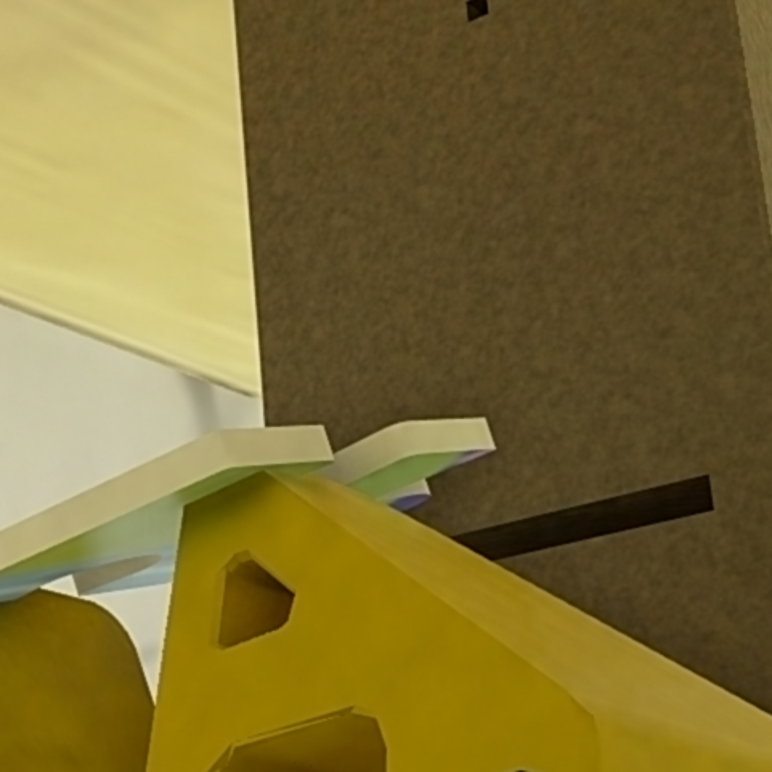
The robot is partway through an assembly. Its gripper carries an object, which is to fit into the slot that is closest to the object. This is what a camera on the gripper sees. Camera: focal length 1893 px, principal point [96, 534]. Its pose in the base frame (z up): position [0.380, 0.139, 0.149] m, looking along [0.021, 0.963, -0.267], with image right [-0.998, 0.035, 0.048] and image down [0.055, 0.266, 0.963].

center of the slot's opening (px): [536, 533]
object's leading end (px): [397, 497]
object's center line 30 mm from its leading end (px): [140, 524]
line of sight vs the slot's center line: 31°
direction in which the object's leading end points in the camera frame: [0.63, -0.07, 0.77]
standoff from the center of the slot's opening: 17.1 mm
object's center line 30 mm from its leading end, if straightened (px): [124, 405]
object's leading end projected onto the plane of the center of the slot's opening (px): [517, 537]
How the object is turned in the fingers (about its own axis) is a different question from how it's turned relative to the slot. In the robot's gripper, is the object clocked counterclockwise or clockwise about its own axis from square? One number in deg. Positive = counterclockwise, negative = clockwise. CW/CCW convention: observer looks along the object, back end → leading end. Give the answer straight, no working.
-1
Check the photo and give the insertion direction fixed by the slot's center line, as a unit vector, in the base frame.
[-0.64, 0.77, 0.00]
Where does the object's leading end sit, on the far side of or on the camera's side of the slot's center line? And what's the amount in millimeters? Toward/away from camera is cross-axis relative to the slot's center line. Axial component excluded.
far side, 1.5 mm
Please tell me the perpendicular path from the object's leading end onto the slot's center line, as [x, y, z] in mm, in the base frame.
[-1.3, -1.1, 0.0]
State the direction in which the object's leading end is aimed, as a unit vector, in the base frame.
[-0.62, 0.75, -0.24]
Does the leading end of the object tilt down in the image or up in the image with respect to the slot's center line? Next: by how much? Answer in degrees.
up, 12°
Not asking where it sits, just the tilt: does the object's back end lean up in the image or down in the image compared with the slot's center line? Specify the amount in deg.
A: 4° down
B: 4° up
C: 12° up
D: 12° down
D
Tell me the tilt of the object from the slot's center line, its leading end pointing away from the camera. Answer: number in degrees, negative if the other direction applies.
7
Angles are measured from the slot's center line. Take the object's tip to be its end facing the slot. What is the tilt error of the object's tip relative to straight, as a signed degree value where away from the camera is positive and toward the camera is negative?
+7°
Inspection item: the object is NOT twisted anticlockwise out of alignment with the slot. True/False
False
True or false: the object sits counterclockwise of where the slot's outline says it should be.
True.
